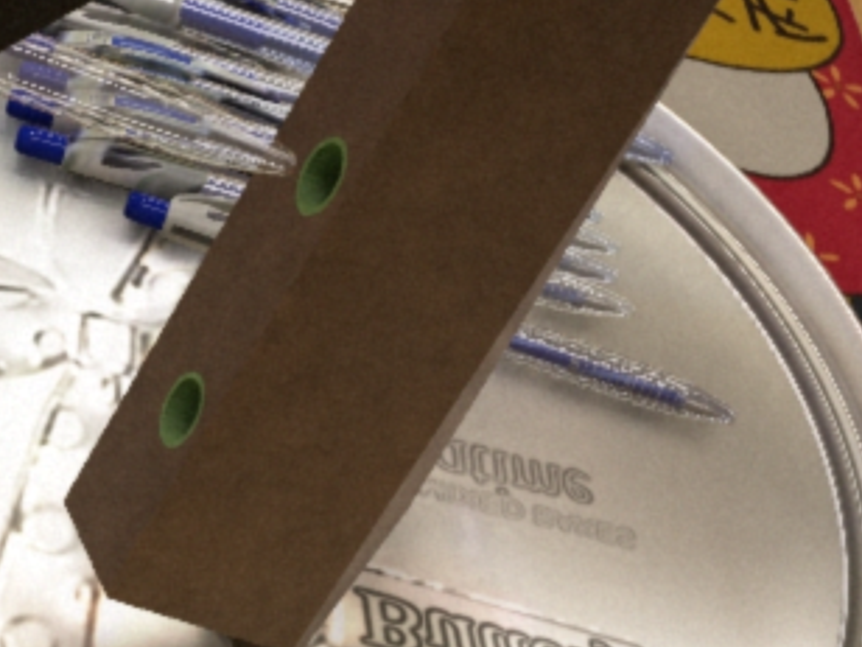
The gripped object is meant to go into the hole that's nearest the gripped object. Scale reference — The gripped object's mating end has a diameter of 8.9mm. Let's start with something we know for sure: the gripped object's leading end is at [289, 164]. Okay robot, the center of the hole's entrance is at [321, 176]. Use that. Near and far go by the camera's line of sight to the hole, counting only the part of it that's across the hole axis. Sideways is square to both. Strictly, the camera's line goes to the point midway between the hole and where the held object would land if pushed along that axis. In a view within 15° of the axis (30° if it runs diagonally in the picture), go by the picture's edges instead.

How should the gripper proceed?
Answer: Tilt the gripped object's tail end 4 degrees toward the top of the picture, pivoting on its leading end. Move the gripped object 2.4 mm to the far side. Then slide it straight in.

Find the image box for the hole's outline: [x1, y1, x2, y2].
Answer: [299, 143, 342, 208]

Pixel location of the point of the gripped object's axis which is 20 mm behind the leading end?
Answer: [168, 119]

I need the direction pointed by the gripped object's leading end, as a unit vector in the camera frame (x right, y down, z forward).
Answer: [0.83, 0.21, 0.51]

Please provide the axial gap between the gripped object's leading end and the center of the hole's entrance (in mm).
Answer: 6.8

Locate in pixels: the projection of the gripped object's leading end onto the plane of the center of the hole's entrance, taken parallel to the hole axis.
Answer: [327, 182]
